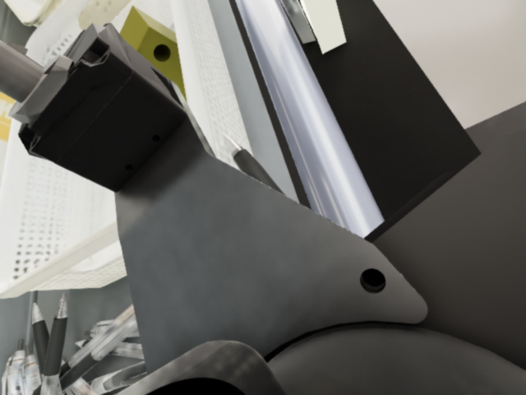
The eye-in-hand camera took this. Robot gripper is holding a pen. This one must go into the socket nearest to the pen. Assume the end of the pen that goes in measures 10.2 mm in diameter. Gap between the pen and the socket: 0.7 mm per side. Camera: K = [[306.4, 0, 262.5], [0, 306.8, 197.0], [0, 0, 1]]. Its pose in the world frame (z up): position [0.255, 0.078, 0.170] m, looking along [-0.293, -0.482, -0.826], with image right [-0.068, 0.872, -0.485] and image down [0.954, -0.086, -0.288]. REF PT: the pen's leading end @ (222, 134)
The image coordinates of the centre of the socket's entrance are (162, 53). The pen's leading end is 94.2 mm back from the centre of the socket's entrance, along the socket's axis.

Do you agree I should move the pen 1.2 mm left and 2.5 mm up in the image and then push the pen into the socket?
Not yet. Swing the pen's tail end 7 degrees left and 12 degrees up in the image, pivoting on its leading end. Then make that move, and push it straight in.
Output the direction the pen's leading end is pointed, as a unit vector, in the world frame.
[-0.76, -0.60, 0.24]
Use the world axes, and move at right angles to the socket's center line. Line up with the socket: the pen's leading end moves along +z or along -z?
+z
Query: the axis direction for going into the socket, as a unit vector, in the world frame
[-0.77, -0.63, 0.00]
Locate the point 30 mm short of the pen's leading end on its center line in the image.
(255, 174)
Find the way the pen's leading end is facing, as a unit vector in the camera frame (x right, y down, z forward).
[-0.59, -0.74, 0.32]
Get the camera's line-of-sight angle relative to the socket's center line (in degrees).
28 degrees
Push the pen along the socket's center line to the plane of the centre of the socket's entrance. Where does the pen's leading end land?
(164, 56)
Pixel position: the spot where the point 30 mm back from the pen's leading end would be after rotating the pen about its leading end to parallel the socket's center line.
(249, 170)
